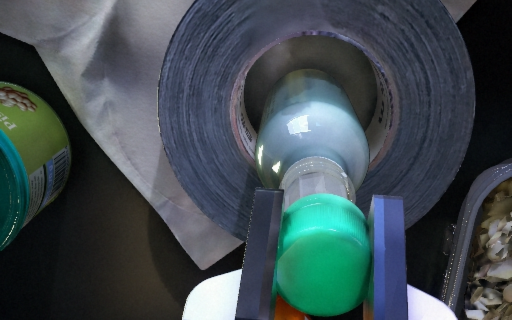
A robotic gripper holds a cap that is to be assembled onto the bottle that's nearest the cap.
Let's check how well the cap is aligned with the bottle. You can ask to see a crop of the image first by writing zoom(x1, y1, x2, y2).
zoom(240, 130, 430, 320)
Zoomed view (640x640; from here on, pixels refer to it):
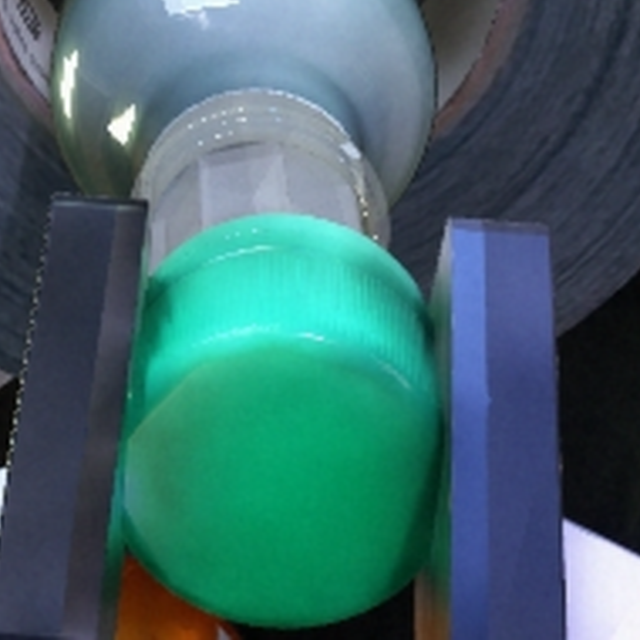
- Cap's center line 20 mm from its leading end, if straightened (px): [295, 471]
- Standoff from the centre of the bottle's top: 13.3 mm
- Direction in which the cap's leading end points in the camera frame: [0.12, -0.35, 0.93]
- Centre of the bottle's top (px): [266, 311]

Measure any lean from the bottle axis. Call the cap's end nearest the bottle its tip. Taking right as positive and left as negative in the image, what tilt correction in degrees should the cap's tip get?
-4°
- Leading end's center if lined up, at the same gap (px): [273, 377]

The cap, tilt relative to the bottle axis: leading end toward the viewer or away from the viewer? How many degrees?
Toward, 3 degrees
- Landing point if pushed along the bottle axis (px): [272, 289]
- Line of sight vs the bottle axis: 24 degrees
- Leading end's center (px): [280, 353]
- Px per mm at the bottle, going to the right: 11.3

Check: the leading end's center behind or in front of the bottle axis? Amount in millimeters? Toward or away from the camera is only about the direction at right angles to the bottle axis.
In front, 2.0 mm
